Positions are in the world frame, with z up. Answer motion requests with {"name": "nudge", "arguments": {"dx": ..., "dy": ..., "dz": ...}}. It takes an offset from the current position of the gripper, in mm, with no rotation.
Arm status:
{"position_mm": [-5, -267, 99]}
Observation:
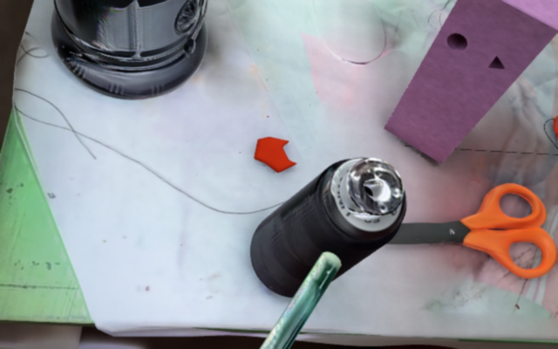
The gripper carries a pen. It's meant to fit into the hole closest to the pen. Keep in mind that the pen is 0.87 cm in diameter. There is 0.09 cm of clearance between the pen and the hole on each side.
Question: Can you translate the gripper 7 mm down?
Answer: {"name": "nudge", "arguments": {"dx": 0, "dy": 0, "dz": -7}}
